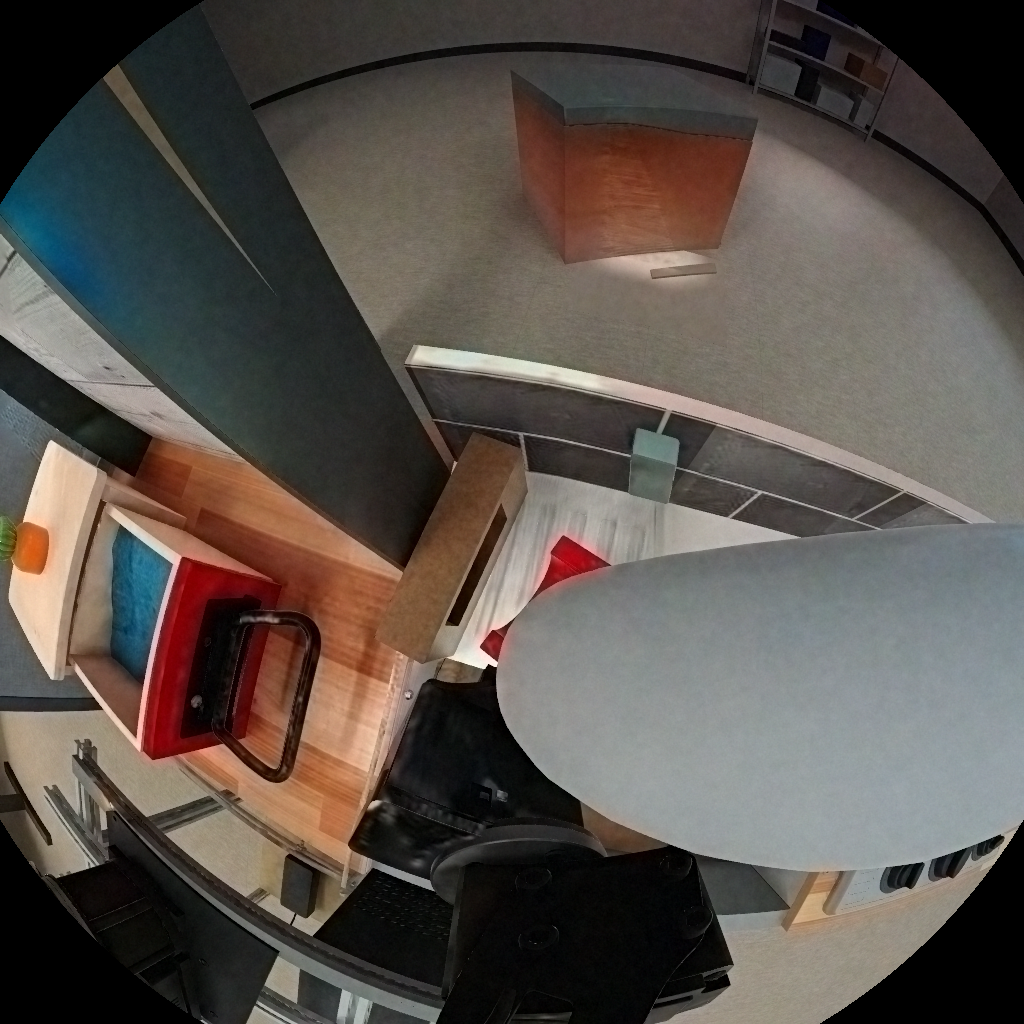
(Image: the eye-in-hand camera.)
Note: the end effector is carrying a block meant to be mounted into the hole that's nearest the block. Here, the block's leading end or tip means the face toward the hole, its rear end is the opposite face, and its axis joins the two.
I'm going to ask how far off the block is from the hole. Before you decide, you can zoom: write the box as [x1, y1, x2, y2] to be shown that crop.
[350, 400, 650, 700]
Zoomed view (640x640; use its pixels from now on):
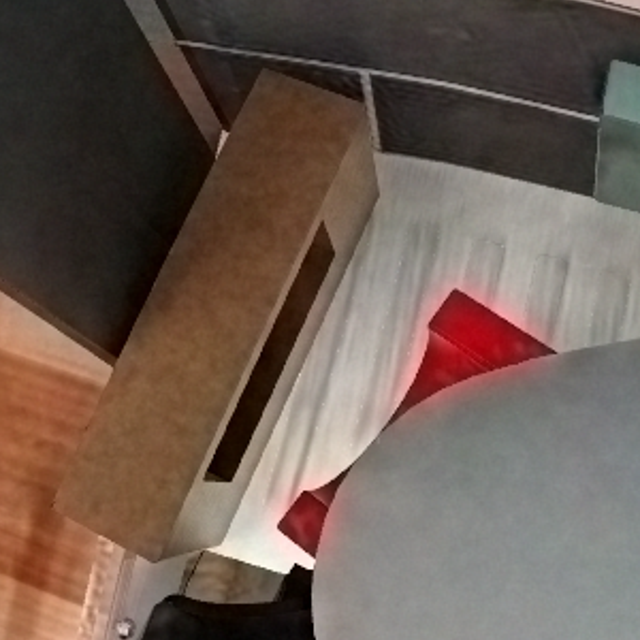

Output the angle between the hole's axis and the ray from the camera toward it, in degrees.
78°

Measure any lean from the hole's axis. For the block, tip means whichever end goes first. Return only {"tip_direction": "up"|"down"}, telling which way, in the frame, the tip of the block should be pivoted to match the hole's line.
{"tip_direction": "down"}

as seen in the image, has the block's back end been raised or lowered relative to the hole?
it's been lowered.

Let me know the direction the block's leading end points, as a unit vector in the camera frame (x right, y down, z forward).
[-0.76, -0.49, 0.42]

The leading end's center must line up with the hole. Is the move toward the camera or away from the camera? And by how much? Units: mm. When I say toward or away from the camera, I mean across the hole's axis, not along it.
Unclear from this view: somewhere between 0.0 mm and 10.0 mm away. I'd look again from closer, or from another side.

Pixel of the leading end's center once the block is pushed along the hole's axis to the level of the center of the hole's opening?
[263, 368]

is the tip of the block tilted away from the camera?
yes

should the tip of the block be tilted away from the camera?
no

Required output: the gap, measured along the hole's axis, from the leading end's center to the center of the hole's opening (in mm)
28.0 mm

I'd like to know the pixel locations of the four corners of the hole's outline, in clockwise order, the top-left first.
[322, 218], [335, 253], [231, 482], [201, 481]

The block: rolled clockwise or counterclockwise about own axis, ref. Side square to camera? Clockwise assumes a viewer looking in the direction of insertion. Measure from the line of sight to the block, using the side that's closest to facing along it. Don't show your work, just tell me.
clockwise

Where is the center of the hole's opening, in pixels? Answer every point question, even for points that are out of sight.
[274, 358]

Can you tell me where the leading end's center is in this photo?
[380, 420]

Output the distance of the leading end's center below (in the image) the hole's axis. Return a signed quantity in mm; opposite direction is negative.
+3.2

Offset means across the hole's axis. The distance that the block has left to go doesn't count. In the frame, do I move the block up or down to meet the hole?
up

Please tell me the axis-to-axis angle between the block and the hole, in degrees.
17°
